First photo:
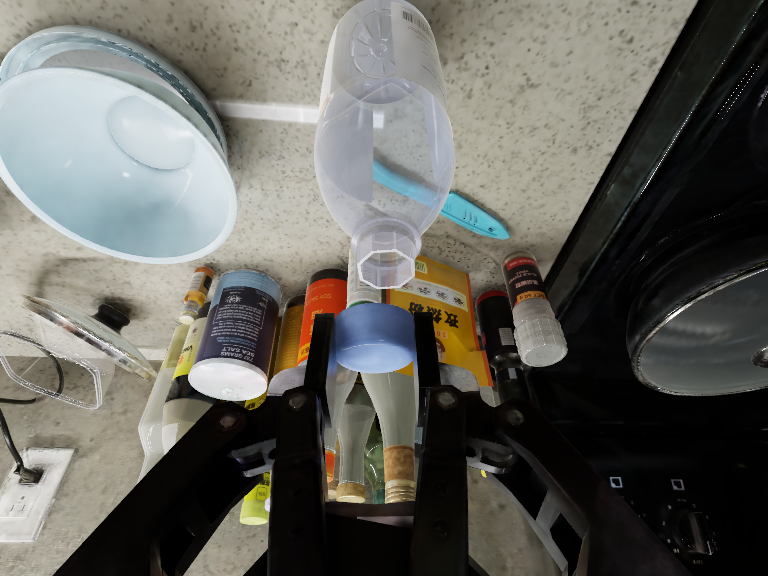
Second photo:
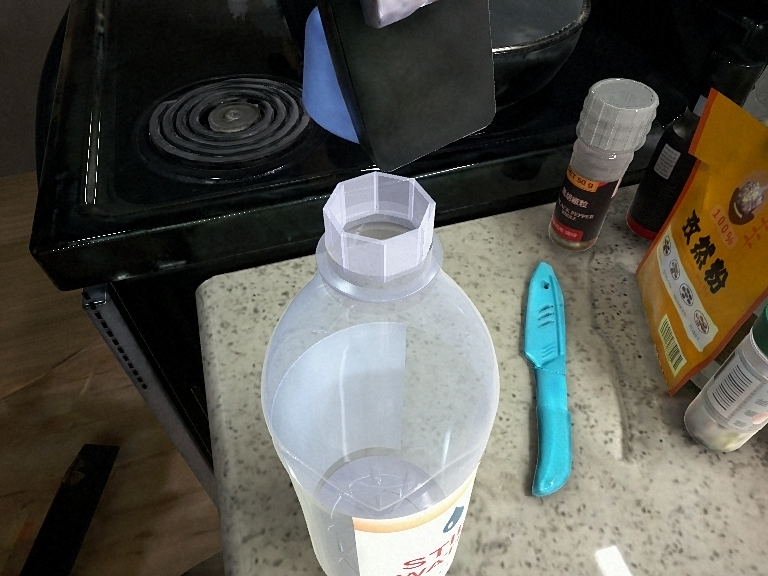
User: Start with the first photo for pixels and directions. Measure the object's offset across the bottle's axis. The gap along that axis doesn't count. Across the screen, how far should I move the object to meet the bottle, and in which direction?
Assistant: 5 mm to the right
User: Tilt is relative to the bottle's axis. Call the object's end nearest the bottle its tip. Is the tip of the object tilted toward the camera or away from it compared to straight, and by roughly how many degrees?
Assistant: Toward the camera, 7.5°
